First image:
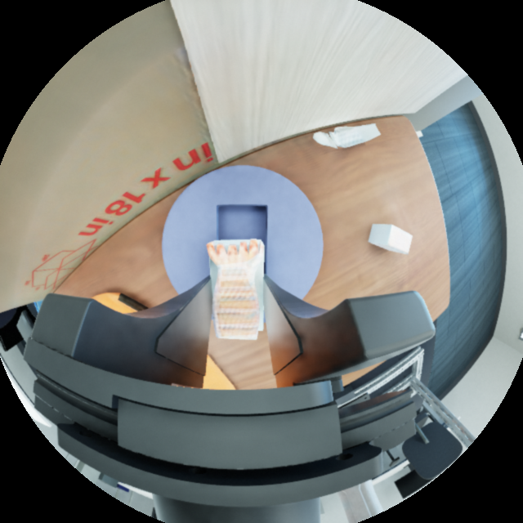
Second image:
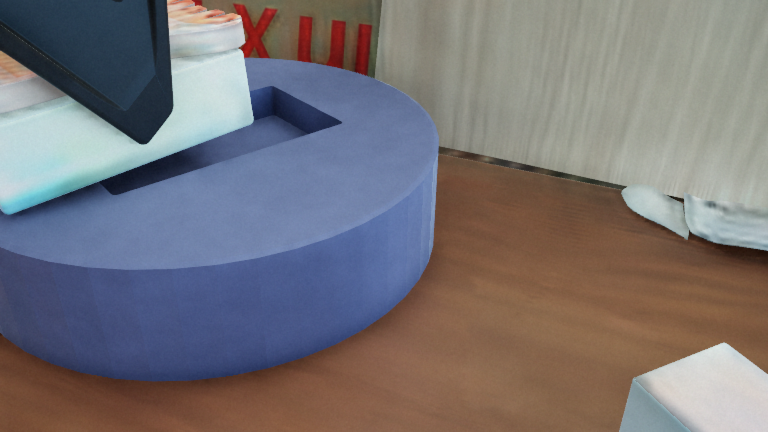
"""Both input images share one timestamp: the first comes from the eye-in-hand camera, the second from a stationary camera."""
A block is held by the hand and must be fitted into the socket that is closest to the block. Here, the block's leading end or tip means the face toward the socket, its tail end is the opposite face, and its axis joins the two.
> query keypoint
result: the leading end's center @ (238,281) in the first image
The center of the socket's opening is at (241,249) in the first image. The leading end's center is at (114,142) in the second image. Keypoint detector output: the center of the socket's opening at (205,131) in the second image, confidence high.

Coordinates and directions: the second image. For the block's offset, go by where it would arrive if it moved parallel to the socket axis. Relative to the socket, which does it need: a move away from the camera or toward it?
away

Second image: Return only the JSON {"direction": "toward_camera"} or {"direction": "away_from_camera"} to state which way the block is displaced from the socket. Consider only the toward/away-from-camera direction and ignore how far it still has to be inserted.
{"direction": "toward_camera"}

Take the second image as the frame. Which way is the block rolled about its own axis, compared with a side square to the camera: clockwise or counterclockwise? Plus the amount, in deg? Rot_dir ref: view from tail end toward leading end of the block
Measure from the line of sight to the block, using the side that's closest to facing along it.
counterclockwise, 16°

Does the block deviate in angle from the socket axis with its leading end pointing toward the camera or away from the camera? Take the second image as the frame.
away

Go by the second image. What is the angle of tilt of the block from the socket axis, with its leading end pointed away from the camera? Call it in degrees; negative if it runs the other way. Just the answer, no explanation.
+2

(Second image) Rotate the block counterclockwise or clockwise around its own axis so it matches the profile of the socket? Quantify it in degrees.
clockwise, 1°

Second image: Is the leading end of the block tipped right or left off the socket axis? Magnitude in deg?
right, 4°
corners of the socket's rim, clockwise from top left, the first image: (216,204), (267,204), (266,291), (218,292)
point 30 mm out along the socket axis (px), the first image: (240,255)
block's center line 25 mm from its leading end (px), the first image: (237,294)
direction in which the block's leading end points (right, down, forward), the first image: [-0.08, -0.25, 0.96]
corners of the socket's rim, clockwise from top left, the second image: (57,141), (272,85), (344,122), (113,196)
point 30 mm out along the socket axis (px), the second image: (191,29)
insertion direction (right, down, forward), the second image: [-0.01, 0.86, 0.52]
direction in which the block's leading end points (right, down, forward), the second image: [0.04, 0.83, 0.56]
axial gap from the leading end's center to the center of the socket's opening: 3.0 mm
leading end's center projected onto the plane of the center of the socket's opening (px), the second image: (116,152)
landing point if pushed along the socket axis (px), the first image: (238,280)

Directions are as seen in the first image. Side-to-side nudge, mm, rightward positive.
3.1 mm

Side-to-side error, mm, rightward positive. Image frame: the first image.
-3.1 mm
